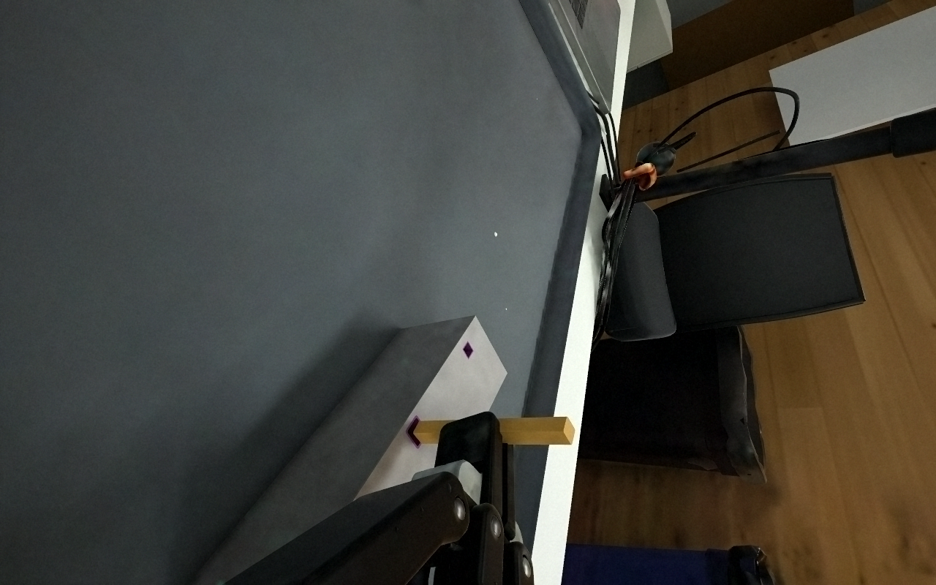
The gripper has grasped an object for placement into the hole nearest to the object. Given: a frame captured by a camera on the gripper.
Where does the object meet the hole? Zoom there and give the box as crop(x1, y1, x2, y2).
crop(370, 390, 470, 490)
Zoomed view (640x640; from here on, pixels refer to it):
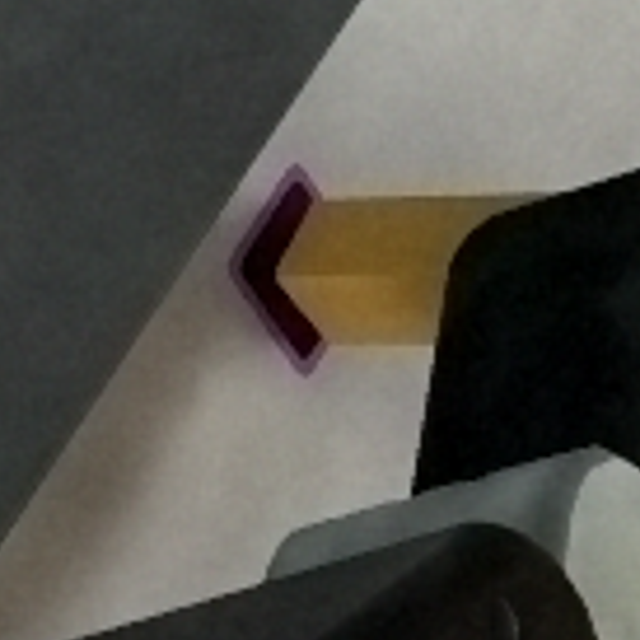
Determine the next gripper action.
Turn the object 5° clockwise, as seen from its back end. Then guide it straight in.
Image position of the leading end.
[324, 272]
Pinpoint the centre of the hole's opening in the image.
[300, 269]
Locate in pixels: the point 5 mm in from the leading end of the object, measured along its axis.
[386, 271]
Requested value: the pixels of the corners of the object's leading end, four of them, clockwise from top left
[316, 195], [374, 267], [333, 349], [272, 276]
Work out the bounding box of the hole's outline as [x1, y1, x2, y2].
[236, 175, 361, 365]
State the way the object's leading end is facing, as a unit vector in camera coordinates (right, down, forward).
[-0.80, 0.18, 0.57]
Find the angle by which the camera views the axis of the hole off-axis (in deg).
47
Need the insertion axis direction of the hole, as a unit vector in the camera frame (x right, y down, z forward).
[-0.80, 0.18, 0.57]
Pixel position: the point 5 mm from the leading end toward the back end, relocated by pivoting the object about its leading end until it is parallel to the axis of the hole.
[385, 271]
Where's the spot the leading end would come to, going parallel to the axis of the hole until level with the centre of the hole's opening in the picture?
[298, 272]
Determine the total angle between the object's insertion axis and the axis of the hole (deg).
1
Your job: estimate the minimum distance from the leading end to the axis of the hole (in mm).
0.3
